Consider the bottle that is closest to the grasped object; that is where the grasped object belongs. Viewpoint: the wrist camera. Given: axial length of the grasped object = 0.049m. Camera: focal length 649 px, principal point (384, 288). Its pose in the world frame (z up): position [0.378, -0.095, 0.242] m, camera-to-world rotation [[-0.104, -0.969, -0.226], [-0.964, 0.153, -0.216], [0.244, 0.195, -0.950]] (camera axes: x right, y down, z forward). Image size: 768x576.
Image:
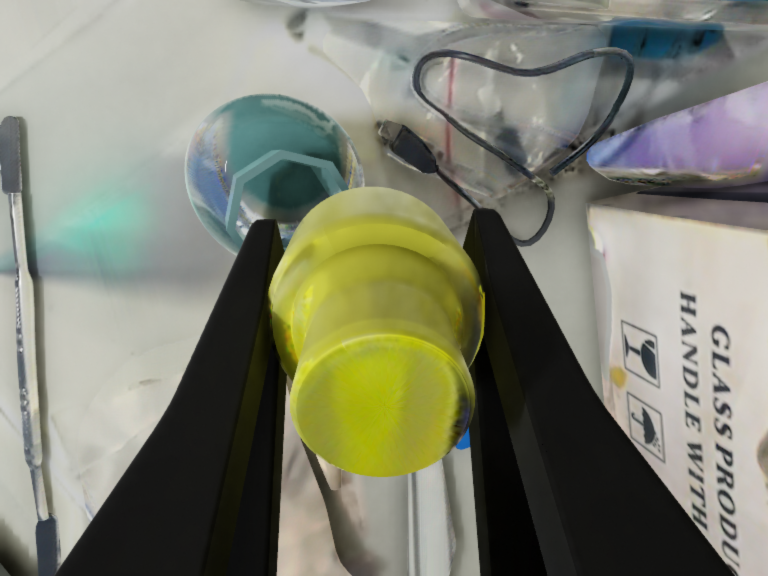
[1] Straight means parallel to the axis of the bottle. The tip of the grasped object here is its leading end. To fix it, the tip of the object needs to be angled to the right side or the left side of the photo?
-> It needs to be angled to the left side.
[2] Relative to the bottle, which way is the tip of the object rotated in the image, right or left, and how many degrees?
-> Right, 12 degrees
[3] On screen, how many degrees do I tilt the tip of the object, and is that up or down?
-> 4°, down
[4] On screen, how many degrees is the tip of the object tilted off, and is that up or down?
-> 4°, up
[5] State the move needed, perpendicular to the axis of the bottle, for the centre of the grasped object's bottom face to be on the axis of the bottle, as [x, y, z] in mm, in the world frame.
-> [9.3, 10.0, 0.0]
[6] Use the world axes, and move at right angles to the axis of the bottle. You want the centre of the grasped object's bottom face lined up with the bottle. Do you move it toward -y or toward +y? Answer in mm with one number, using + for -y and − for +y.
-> -10.0
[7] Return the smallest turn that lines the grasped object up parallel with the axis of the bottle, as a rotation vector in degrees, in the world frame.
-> [12, 3, 0]
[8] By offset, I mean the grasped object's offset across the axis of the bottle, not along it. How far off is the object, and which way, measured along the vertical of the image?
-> 8.2 mm toward the bottom
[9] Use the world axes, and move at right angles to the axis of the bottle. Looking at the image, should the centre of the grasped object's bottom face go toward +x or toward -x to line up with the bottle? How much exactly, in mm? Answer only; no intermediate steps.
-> +x, 9.3 mm
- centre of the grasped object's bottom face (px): (373, 275)
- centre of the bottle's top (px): (294, 218)
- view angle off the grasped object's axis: 15 degrees
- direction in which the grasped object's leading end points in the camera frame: [-0.04, -0.27, 0.96]
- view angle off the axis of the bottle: 8 degrees
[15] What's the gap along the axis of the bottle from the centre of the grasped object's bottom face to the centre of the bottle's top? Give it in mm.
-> Can't tell exactly when looking along the axis: roughly 6 to 18 mm. A look from the side would settle it.
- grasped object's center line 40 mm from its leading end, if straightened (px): (460, 343)
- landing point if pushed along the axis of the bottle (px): (355, 261)
